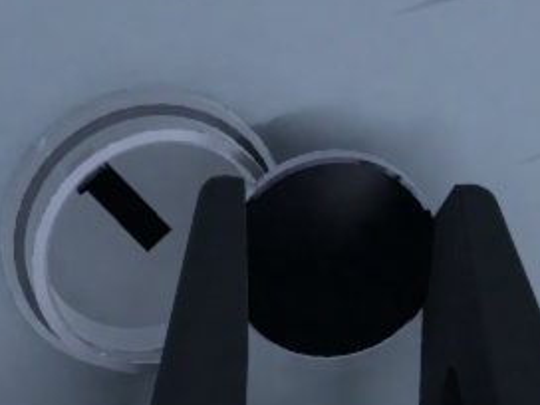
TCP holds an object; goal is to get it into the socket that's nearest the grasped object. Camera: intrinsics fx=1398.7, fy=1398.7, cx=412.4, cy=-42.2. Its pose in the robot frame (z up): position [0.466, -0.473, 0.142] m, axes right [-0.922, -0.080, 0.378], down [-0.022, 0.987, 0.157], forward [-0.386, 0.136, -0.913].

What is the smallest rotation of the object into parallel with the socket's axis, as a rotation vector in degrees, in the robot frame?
[4, -12, 0]
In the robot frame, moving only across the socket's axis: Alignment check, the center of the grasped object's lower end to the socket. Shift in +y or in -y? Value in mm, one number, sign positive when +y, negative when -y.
4.7
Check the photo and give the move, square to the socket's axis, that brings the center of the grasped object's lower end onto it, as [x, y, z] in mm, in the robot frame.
[12.7, 4.7, 0.0]
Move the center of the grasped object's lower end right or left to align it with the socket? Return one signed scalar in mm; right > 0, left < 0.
-13.0
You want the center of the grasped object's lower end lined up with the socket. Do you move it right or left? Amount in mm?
left, 13.0 mm
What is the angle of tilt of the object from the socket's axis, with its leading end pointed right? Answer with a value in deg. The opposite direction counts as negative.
12
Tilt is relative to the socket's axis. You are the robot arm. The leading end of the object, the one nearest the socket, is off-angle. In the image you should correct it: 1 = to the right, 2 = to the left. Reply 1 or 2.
2
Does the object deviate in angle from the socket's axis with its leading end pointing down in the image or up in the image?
up
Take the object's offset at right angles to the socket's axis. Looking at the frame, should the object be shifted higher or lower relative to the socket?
Lower
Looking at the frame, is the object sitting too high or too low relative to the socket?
Too high
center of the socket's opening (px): (162, 252)
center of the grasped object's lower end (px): (329, 247)
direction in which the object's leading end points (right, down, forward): [-0.17, -0.21, 0.96]
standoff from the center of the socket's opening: 13.6 mm
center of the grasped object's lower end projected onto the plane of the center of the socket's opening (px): (287, 201)
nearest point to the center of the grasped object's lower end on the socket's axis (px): (194, 304)
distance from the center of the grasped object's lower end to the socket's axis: 13.5 mm
